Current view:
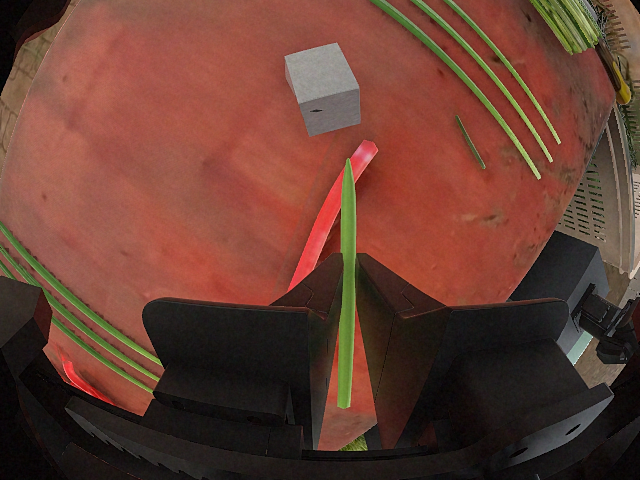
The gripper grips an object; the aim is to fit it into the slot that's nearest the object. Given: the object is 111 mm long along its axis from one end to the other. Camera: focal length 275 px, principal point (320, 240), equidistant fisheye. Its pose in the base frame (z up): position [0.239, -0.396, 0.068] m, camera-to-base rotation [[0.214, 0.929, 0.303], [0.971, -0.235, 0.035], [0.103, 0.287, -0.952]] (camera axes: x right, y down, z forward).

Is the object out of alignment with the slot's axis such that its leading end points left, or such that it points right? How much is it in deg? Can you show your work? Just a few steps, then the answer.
Leading end at (348, 158)
50 mm back along its center line: (348, 267)
If it were straight, that would be at (380, 262)
The difference has a component of 32.2 px left
At about 2.42 px/mm, that's 32.2 / 2.42 = 13.3 mm
Its back end leans asin(13.3 / 50) = 15° that way, so its leading end points right
=> 15° right
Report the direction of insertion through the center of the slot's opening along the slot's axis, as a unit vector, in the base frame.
[-0.85, 0.00, -0.52]
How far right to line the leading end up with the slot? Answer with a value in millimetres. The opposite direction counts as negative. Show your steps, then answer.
Leading end at (348, 158), slot at (316, 110)
Gap along the axis ≈ 25.9 mm
Pushed straight in, it lands at (333, 116)
Its miss has a component of 14.4 px right
Scale that way ≈ 2.03 px/mm
Offset = 14.4 / 2.03 = 7.1 mm
=> -7.1
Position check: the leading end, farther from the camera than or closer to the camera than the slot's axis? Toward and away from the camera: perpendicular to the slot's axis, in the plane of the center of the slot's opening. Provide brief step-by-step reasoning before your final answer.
Leading end at (348, 158), slot at (316, 110)
Gap along the axis ≈ 25.9 mm
Pushed straight in, it lands at (333, 116)
Its miss has a component of 10.8 px farther from the camera
Scale that way ≈ 1.23 px/mm
Offset = 10.8 / 1.23 = 8.8 mm
=> farther
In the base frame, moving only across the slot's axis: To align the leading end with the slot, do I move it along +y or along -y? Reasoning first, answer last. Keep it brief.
Move right ≈ -7.1 mm, along [-0.10, 0.98, 0.17]
Move farther from the camera ≈ -8.8 mm, along [0.51, 0.20, -0.84]
y: -7.1 × 0.98 + -8.8 × 0.2 = -8.7 mm
=> -y
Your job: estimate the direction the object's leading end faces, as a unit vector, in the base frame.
[-0.84, 0.26, -0.47]
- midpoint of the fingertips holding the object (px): (346, 265)
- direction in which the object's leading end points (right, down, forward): [0.03, -0.98, 0.20]
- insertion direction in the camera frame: [-0.24, -0.94, 0.24]
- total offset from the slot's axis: 11.3 mm
